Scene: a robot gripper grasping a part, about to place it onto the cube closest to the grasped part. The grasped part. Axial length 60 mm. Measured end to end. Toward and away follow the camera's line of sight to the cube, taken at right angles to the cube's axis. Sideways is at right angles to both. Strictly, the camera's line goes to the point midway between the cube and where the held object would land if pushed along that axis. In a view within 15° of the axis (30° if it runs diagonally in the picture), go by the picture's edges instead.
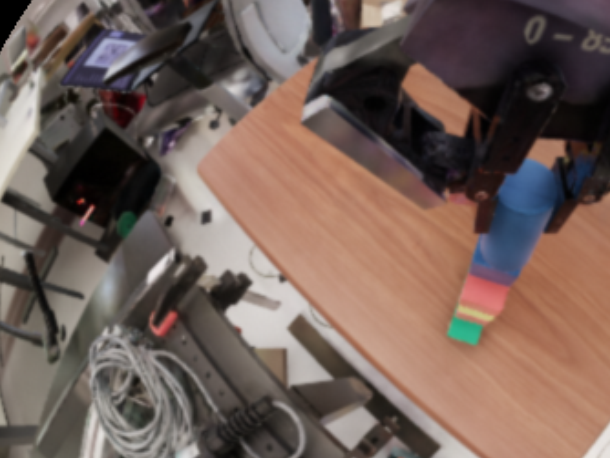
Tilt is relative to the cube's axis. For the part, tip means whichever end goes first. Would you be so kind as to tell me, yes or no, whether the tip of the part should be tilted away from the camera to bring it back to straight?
Yes
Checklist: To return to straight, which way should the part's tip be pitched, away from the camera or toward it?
The tip should be pitched 6.1° away from the camera.
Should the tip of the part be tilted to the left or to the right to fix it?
The tip should be tilted to the left.
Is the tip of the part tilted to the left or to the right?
The tip is tilted to the right.
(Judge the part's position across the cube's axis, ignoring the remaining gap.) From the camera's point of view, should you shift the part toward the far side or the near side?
The far side
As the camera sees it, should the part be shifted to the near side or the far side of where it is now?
the far side
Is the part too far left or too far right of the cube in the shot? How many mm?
Right, 2.5 mm
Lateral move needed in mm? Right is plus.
-2.5 mm
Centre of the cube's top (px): (502, 246)
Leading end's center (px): (506, 248)
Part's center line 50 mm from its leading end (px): (521, 198)
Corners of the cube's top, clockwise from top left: (485, 217), (531, 232), (519, 277), (471, 261)
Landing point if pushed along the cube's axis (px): (504, 252)
